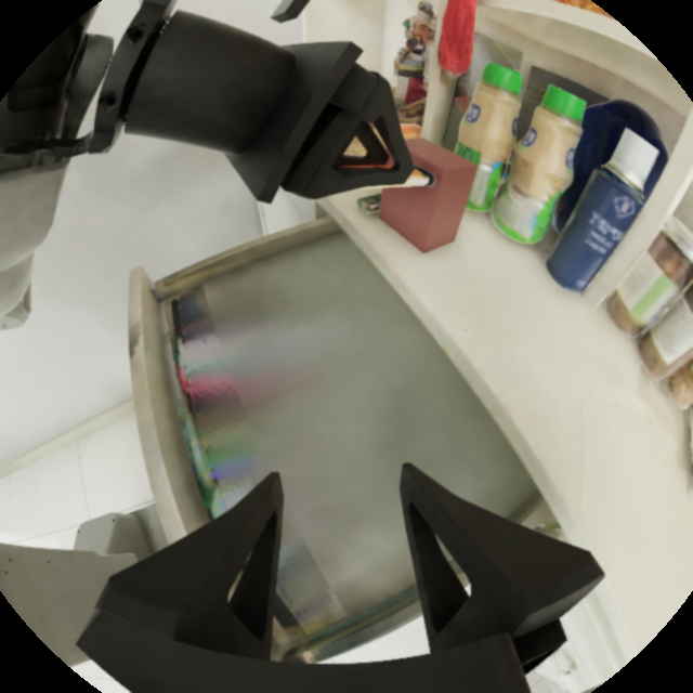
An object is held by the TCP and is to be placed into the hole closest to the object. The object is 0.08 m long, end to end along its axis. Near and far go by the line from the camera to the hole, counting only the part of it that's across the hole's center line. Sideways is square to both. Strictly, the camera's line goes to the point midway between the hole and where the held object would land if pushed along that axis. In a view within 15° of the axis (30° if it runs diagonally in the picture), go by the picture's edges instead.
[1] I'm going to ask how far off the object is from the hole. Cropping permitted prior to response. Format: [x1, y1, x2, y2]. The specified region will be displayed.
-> [390, 110, 500, 220]
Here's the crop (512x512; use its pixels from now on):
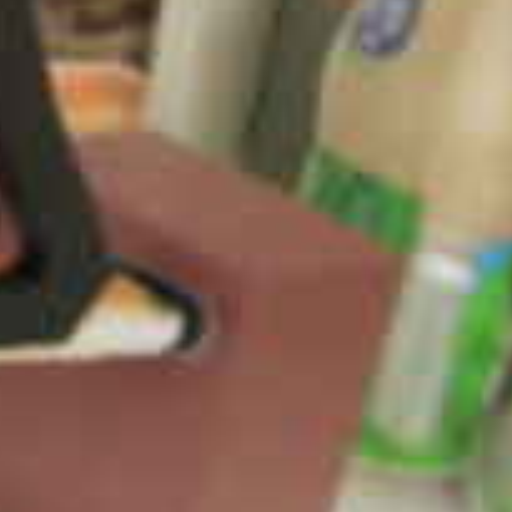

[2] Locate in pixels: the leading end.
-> (132,306)

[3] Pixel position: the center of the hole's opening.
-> (151,305)

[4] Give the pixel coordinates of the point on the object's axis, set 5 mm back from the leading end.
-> (110,306)

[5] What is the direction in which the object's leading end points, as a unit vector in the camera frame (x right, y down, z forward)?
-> [0.83, -0.36, 0.43]

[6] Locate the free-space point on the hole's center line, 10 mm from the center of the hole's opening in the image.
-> (107,314)

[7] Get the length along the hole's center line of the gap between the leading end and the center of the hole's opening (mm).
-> 7.4

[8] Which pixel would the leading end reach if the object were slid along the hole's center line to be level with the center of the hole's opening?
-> (164,300)

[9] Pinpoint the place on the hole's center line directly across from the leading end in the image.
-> (119,311)

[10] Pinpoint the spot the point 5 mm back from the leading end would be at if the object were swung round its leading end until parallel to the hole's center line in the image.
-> (109,311)

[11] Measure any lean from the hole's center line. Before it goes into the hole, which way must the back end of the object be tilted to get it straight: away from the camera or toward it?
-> The back end must be tilted 4° away from the camera.

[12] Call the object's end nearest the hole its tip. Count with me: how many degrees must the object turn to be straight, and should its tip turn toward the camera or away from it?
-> 4 degrees, toward the camera.

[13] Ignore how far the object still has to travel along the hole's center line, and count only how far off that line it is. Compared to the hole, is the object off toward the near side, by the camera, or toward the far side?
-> Toward the near side, 3.3 mm.

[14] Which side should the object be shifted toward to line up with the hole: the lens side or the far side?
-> the far side

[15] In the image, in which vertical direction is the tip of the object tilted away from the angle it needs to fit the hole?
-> Down

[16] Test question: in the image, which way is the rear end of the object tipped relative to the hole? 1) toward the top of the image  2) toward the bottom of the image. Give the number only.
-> 1

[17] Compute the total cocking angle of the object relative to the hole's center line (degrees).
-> 9
